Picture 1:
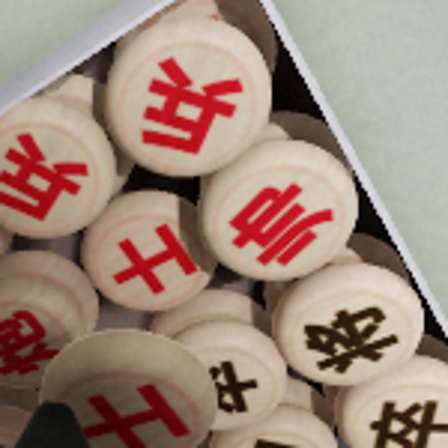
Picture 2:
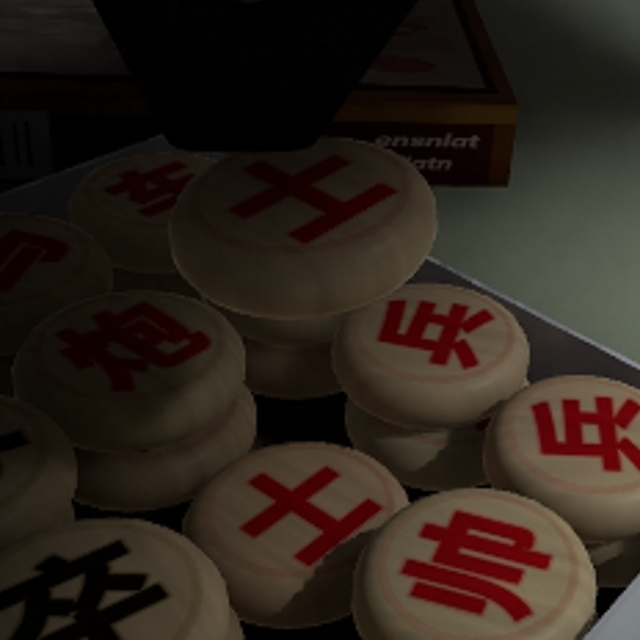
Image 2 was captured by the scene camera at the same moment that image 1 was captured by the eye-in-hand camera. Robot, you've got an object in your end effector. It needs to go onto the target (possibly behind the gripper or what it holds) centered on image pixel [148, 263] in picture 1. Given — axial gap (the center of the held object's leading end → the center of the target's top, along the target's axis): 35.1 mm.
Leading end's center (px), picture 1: (128, 380)
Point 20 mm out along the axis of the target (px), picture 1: (146, 326)
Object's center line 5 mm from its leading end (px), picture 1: (127, 405)
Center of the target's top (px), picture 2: (301, 506)
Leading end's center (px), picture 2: (311, 253)
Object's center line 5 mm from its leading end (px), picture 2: (305, 214)
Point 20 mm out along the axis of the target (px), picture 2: (304, 377)
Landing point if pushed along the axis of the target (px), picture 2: (304, 490)
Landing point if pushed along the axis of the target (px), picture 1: (135, 259)
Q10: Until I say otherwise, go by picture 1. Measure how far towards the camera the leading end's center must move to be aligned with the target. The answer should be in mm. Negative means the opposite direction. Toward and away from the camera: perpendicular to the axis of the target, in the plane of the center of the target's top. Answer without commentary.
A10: -0.9
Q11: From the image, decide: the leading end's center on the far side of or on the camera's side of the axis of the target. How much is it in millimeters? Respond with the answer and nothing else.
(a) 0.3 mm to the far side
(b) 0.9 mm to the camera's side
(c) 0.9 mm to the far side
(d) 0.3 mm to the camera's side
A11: b
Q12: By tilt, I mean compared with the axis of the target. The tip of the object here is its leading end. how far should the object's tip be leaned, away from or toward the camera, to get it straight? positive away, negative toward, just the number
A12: +8°
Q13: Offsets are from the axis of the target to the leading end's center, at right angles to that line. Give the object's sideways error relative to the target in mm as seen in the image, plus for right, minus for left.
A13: -2.5 mm
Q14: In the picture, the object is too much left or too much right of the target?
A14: Too much left
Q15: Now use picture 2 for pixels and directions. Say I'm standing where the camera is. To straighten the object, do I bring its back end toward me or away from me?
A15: Away
